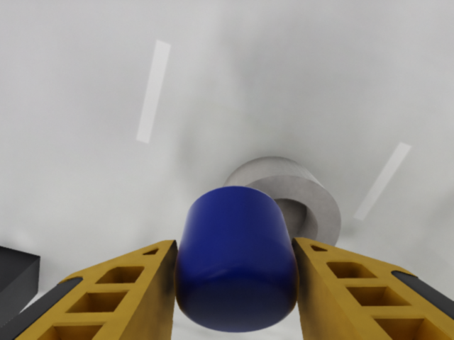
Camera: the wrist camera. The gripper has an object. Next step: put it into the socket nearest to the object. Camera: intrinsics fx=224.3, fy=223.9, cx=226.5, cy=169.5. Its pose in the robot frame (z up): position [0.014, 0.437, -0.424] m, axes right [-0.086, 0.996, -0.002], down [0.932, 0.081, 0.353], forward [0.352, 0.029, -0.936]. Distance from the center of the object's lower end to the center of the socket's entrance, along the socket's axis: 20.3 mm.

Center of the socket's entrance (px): (279, 232)
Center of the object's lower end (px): (234, 221)
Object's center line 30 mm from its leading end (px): (236, 284)
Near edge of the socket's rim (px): (272, 199)
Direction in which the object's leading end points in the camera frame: [0.01, -0.53, 0.85]
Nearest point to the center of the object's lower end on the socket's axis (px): (287, 258)
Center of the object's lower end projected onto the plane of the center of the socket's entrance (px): (233, 200)
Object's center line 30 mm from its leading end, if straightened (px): (236, 272)
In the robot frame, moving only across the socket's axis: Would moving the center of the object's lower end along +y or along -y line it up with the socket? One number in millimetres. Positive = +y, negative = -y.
28.4
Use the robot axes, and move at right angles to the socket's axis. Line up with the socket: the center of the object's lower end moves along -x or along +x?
+x
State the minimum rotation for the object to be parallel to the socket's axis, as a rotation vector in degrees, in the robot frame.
[1, -11, 0]
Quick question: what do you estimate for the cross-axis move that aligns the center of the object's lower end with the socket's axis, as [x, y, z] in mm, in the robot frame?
[18.5, 28.4, 0.0]
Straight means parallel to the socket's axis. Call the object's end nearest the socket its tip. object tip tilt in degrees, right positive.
3
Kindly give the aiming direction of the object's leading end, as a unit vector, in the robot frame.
[-0.20, -0.01, -0.98]
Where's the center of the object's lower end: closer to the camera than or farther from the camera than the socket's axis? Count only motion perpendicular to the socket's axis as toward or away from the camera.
Closer
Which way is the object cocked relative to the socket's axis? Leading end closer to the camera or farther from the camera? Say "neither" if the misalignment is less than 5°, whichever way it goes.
Closer
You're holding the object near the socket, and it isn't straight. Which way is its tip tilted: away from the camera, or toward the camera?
toward
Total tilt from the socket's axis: 11°
